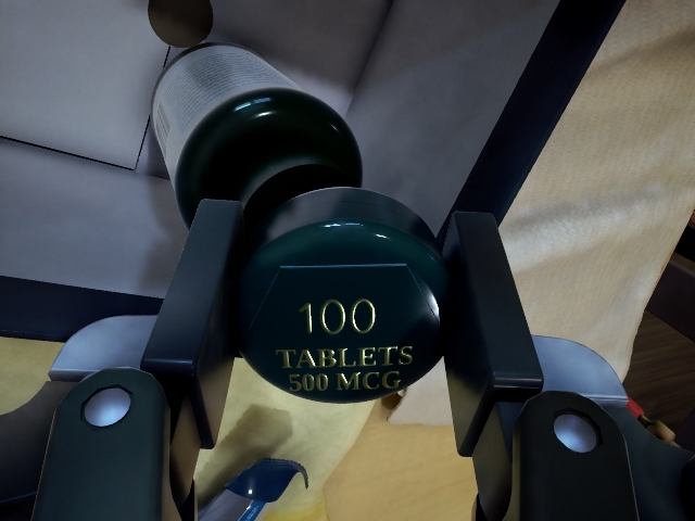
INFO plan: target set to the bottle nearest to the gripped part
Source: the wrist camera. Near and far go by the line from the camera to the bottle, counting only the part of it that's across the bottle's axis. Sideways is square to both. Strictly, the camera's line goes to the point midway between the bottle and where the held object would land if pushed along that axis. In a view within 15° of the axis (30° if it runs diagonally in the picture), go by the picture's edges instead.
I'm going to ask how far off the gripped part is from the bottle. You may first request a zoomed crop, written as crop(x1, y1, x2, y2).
crop(180, 30, 510, 360)
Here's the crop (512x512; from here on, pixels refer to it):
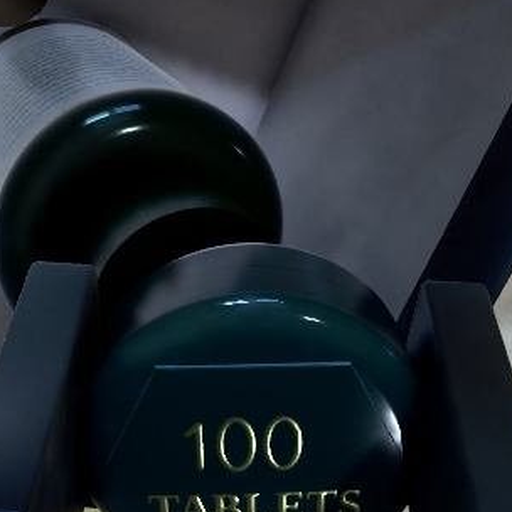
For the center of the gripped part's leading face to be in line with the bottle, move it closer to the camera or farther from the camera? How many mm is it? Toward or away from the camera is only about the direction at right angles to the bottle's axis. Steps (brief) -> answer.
Leading end at (251, 383), bottle at (194, 307)
Gap along the axis ≈ 21.1 mm
Pushed straight on, it lands at (197, 309)
Its miss has a component of 3.4 px farther from the camera
Scale that way ≈ 5.73 px/mm
Offset = 3.4 / 5.73 = 0.6 mm
Final answer: closer, 0.6 mm
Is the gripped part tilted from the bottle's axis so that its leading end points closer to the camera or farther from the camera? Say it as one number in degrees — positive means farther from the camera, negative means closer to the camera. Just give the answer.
10
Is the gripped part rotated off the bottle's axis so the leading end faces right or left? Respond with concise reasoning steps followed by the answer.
Leading end at (251, 383)
10 mm back along its center line: (253, 432)
If it were straight, that would be at (284, 428)
The difference has a component of 26.9 px left
At about 8.63 px/mm, that's 26.9 / 8.63 = 3.1 mm
Its back end leans asin(3.1 / 10) = 18° that way, so its leading end points right
Final answer: right
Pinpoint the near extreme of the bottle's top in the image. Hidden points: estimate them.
(137, 229)
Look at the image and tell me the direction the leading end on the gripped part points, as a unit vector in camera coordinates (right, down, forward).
[-0.03, -0.53, 0.85]
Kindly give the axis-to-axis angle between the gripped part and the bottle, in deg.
21°
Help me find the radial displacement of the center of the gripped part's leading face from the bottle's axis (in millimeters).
0.6 mm
